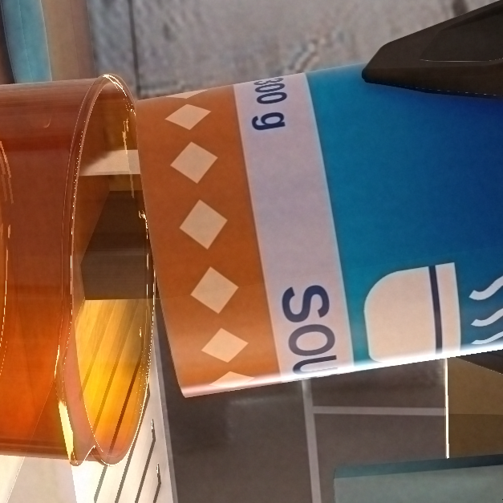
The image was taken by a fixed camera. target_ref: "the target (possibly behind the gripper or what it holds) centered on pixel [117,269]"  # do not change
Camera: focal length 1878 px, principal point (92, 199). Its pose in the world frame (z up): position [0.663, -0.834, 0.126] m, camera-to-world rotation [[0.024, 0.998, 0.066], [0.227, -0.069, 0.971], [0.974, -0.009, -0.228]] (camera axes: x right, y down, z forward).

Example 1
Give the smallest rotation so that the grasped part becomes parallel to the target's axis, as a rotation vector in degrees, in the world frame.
[8, 8, 0]

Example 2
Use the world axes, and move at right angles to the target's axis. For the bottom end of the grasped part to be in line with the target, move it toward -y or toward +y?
-y

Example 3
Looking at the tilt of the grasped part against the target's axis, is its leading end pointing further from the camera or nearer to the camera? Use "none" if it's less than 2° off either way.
Nearer

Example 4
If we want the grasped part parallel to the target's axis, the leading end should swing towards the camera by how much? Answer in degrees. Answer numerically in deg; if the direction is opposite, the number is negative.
-8

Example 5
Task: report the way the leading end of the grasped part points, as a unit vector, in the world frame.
[0.14, -0.15, -0.98]

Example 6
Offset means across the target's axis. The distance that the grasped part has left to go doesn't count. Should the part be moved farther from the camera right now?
No

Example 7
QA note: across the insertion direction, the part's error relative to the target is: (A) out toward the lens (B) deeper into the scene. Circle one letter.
B

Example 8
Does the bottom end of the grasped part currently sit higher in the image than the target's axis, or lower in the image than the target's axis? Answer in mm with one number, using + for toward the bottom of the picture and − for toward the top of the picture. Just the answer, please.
-4.4

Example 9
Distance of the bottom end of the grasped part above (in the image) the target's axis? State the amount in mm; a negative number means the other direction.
4.4

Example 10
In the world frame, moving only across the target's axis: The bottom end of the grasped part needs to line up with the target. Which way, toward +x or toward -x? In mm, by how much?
4.0 mm +x
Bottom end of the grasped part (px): (160, 248)
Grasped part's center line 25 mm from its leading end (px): (275, 230)
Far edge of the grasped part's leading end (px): (169, 252)
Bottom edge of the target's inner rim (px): (118, 456)
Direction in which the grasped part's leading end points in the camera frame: [-0.98, 0.16, 0.09]
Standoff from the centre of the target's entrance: 8.9 mm
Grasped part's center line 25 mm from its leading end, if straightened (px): (275, 248)
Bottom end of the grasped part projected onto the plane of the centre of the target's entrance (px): (120, 248)
